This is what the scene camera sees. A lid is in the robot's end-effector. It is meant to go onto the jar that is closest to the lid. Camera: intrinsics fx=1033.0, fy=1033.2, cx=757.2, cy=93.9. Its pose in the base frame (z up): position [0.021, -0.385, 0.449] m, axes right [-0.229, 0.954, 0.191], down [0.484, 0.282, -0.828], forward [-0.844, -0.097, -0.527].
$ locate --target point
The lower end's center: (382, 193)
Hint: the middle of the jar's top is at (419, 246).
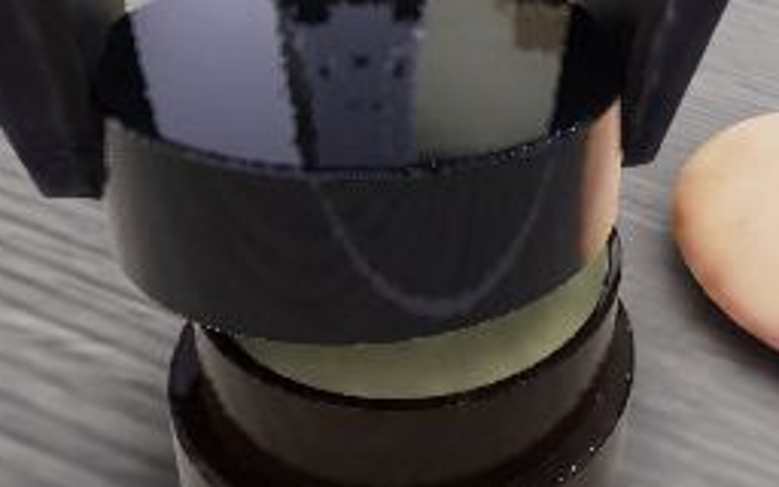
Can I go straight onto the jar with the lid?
No. Swing the lid's back end 7.4° nearer to the camera, pivoting on its lower end. Shift the lid 3.5 mm to the right and 2.6 mm nearer to the camera. Then guide it straight on.

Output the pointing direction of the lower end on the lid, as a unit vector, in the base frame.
[0.10, 0.08, -0.99]

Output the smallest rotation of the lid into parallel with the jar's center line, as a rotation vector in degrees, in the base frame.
[-5, 6, 0]

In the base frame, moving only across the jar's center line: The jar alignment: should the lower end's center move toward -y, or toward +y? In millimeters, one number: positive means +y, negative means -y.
4.3
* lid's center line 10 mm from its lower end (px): (380, 101)
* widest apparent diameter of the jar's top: 436 px
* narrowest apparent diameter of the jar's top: 282 px
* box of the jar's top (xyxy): [188, 127, 622, 410]
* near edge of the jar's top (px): (420, 411)
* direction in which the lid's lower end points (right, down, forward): [-0.14, 0.89, 0.43]
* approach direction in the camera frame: [-0.19, 0.83, 0.53]
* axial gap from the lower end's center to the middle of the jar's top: 4.6 mm
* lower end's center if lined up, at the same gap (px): (420, 210)
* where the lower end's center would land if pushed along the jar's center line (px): (382, 229)
